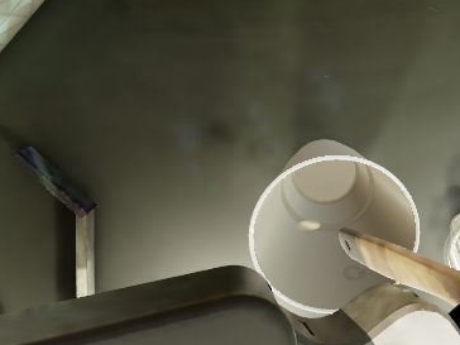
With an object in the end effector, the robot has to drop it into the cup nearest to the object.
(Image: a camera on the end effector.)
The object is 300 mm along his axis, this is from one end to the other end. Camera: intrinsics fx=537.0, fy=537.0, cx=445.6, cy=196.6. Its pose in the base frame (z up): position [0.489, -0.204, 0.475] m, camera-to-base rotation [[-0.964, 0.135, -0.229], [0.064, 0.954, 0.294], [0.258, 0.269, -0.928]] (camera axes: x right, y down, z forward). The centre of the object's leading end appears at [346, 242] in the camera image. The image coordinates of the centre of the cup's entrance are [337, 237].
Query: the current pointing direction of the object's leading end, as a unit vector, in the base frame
[0.17, 0.22, -0.96]
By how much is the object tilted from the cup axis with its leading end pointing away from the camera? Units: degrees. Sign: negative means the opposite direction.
12
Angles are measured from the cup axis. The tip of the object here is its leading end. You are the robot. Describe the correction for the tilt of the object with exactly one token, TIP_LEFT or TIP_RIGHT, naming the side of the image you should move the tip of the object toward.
TIP_RIGHT
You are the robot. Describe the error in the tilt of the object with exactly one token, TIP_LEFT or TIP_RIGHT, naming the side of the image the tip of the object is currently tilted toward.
TIP_LEFT
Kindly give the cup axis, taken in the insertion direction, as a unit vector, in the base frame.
[0.00, 0.00, -1.00]
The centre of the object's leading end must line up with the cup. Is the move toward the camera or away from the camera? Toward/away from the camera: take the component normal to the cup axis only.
Away
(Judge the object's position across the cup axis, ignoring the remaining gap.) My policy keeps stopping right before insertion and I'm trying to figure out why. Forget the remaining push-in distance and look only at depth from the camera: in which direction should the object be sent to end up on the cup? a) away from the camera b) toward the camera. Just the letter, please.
a
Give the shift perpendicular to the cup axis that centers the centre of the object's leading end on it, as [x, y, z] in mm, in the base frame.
[3.7, 3.6, 0.0]
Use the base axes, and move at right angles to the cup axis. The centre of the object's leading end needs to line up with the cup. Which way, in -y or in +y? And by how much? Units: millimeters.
+y, 3.6 mm
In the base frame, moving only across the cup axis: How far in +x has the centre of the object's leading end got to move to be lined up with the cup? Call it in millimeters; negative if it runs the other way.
3.7
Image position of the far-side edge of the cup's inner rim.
[354, 308]
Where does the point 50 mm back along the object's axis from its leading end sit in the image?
[370, 254]
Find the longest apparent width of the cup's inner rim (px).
165 px
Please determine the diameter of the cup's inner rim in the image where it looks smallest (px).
150 px
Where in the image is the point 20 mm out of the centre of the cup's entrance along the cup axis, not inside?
[340, 250]
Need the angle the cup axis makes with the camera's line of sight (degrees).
20°
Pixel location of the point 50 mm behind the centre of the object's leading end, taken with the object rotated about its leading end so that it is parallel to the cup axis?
[355, 280]
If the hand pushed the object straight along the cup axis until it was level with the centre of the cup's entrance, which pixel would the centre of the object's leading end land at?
[343, 231]
